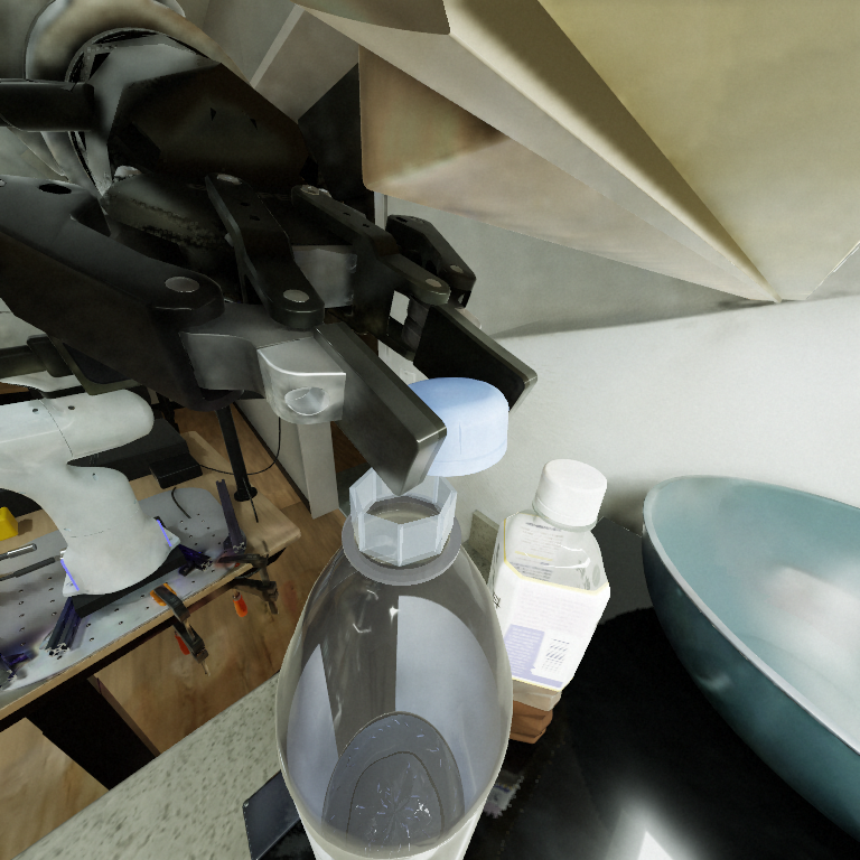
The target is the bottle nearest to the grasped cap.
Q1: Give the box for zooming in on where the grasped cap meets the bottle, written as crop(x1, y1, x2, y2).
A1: crop(320, 320, 570, 570)
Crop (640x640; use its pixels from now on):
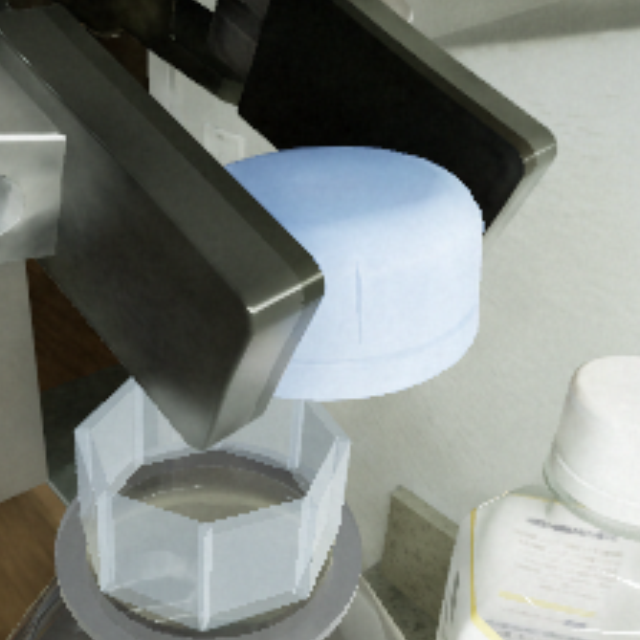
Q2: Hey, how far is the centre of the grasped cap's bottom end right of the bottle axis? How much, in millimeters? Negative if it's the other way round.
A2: 10.5
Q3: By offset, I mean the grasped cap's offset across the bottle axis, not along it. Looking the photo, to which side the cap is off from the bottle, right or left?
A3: Right
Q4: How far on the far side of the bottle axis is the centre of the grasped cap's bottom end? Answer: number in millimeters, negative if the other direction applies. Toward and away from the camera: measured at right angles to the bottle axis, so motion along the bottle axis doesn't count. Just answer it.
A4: 11.4
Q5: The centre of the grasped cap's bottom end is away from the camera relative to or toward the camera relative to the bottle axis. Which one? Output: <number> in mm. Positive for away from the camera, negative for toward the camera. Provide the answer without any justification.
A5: 11.4
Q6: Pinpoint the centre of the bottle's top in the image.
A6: (215, 434)
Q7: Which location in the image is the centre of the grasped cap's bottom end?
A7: (324, 315)
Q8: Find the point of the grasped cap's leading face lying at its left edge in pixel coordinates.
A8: (175, 321)
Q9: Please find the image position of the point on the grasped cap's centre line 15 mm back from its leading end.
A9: (319, 182)
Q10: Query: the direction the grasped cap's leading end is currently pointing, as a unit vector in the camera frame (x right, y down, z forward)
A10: [0.06, 0.90, 0.44]
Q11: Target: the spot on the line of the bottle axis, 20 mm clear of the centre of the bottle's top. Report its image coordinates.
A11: (218, 247)
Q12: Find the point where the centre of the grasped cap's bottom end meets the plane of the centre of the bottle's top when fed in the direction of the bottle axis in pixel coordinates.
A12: (318, 377)
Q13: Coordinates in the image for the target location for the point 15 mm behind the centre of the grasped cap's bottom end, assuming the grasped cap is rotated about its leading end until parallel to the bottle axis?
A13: (336, 181)
